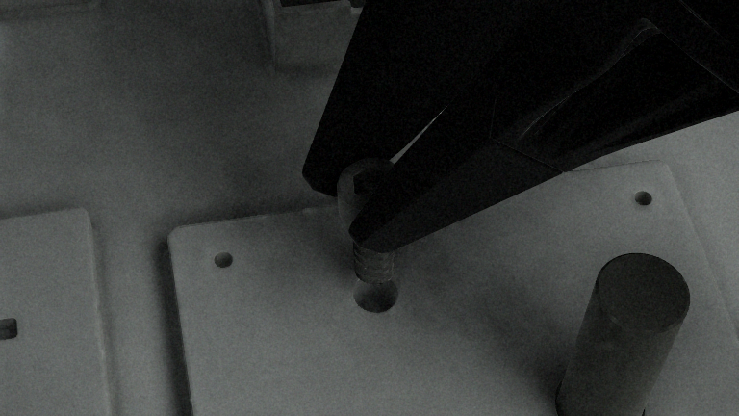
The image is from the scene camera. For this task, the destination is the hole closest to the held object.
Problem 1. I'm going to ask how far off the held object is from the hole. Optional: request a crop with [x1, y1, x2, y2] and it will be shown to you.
[310, 230, 420, 340]
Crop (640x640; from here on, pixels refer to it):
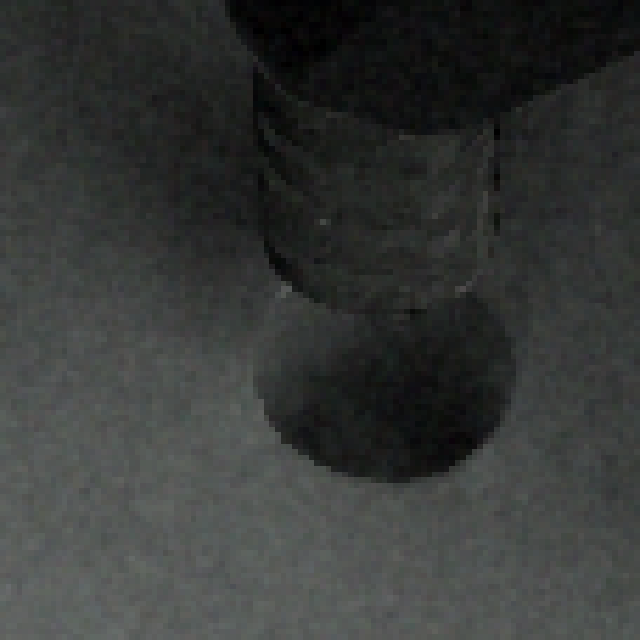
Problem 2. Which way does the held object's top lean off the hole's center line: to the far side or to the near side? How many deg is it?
1 degree to the far side
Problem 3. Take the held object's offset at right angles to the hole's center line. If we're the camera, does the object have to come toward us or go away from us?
toward us
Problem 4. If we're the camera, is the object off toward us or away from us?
away from us
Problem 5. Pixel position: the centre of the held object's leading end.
[380, 228]
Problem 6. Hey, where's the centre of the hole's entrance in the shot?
[382, 366]
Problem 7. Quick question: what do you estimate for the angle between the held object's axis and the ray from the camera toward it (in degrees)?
34
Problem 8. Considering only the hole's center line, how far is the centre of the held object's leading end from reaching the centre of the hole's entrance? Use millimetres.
6.2 mm
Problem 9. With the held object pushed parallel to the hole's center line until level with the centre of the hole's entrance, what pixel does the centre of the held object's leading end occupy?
[372, 324]
